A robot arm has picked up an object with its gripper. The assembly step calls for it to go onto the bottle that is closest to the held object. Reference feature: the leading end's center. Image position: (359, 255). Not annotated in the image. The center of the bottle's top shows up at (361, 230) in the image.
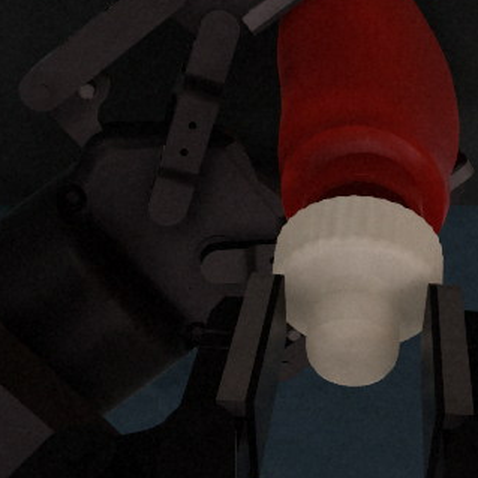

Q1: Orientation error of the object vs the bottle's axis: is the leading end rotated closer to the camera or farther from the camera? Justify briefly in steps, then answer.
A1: Leading end at (359, 255)
30 mm back along its center line: (351, 363)
If it were straight, that would be at (352, 339)
The difference has a component of 27.0 px farther from the camera
At about 3.8 px/mm, that's 27.0 / 3.8 = 7.1 mm
Its tail end leans asin(7.1 / 30) = 14° that way, so its leading end points closer to the camera
So: closer
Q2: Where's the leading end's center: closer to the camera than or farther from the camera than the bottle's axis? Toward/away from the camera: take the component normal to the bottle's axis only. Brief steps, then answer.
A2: Leading end at (359, 255), bottle at (361, 230)
Gap along the axis ≈ 8.0 mm
Pushed straight on, it lands at (360, 237)
Its miss has a component of 7.3 px farther from the camera
Scale that way ≈ 3.53 px/mm
Offset = 7.3 / 3.53 = 2.1 mm
So: farther
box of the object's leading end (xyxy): [276, 194, 442, 308]
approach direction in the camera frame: [0.03, -0.52, 0.85]
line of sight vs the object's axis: 47°
